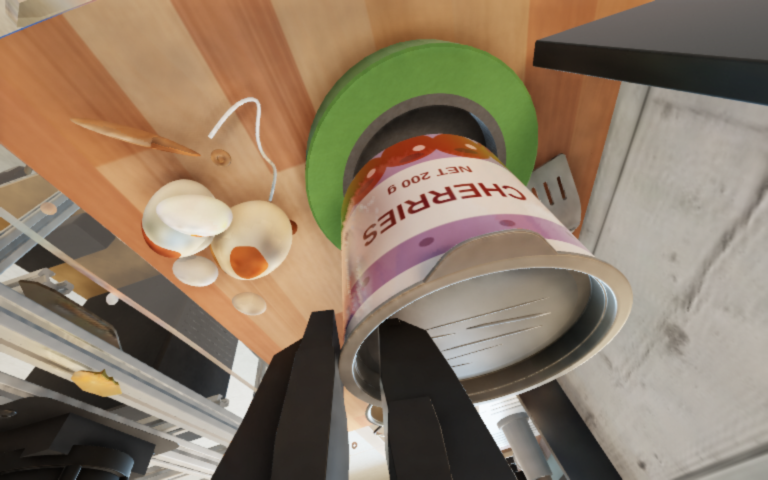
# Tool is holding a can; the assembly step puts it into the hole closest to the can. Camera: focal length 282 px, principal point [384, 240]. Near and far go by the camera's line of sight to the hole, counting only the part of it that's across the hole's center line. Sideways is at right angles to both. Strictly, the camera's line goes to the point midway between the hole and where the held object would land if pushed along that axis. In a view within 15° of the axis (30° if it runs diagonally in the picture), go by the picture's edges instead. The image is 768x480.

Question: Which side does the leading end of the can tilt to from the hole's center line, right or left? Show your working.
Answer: Leading end at [425, 217]
50 mm back along its center line: [474, 340]
If it were straight, that would be at [490, 334]
The difference has a component of 16.6 px left
At about 4.23 px/mm, that's 16.6 / 4.23 = 3.9 mm
Its back end leans asin(3.9 / 50) = 4° that way, so its leading end points right
Answer: right

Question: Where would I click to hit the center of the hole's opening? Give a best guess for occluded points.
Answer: [426, 185]

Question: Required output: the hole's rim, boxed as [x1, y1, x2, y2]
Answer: [352, 105, 497, 243]

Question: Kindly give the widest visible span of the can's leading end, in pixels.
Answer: 173 px

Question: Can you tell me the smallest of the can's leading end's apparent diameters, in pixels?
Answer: 134 px

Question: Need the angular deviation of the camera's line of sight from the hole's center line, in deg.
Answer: 34°

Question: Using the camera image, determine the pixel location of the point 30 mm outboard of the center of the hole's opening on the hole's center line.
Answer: [452, 224]

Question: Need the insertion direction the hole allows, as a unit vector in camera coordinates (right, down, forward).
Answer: [-0.19, -0.62, 0.76]

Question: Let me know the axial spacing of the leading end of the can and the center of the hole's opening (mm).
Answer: 23.9 mm

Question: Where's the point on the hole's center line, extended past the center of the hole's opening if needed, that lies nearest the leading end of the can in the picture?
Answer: [446, 215]

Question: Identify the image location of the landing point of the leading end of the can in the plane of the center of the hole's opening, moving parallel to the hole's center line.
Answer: [408, 187]

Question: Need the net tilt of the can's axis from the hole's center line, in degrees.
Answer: 5°
